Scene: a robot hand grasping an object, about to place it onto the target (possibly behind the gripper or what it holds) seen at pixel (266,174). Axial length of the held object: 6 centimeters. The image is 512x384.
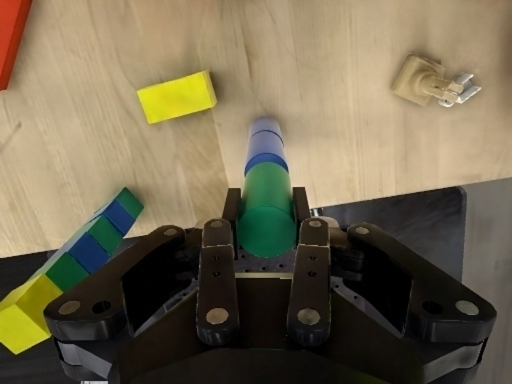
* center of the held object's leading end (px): (267, 183)
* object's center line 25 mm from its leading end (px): (267, 200)
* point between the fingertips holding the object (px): (266, 204)
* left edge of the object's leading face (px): (244, 184)
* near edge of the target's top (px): (265, 152)
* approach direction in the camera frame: [0.01, -0.39, 0.92]
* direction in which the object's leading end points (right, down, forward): [0.04, -0.42, 0.91]
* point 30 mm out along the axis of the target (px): (267, 192)
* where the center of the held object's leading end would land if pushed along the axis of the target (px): (267, 177)
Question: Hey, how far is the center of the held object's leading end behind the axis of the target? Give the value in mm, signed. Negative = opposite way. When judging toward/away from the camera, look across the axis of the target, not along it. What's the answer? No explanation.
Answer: +2.4
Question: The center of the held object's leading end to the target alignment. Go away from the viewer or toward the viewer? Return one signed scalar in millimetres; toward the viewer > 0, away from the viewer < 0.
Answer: +2.4
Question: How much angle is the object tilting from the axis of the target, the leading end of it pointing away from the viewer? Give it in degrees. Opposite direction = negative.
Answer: -2
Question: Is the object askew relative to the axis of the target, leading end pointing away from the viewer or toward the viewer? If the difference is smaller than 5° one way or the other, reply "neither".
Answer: neither
